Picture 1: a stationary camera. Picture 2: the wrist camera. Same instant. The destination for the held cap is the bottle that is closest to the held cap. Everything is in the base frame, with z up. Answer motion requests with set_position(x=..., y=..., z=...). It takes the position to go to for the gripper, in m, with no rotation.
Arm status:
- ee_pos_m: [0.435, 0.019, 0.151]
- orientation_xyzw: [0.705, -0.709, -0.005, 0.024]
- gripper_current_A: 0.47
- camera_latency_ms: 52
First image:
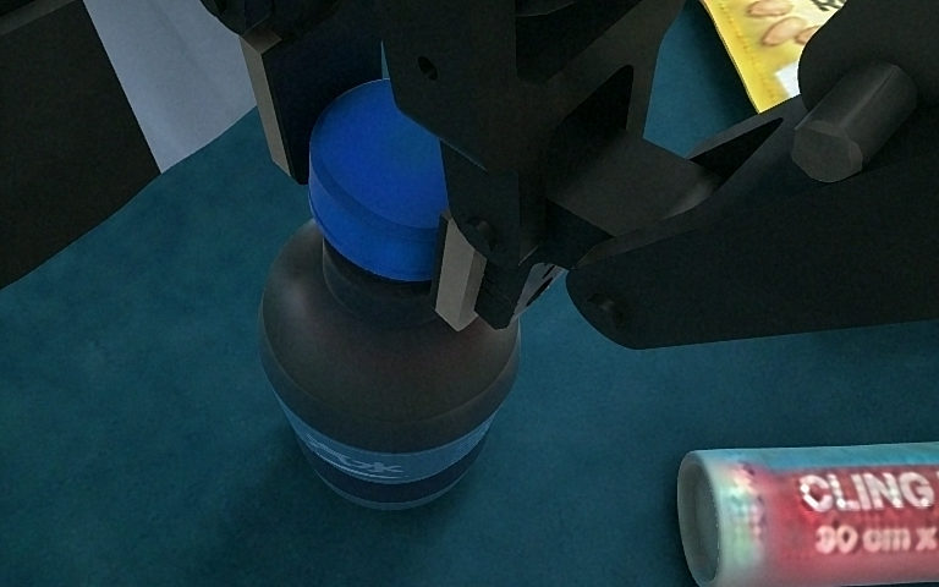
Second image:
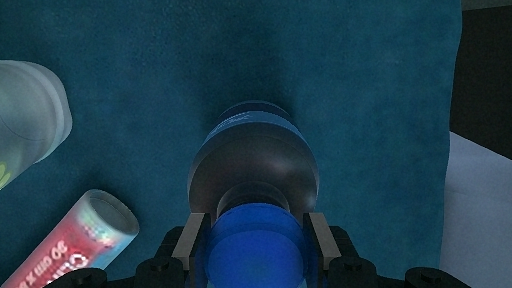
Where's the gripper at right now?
[0.435, 0.019, 0.151]
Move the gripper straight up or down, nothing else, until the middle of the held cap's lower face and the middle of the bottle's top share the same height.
set_position(x=0.435, y=0.019, z=0.146)
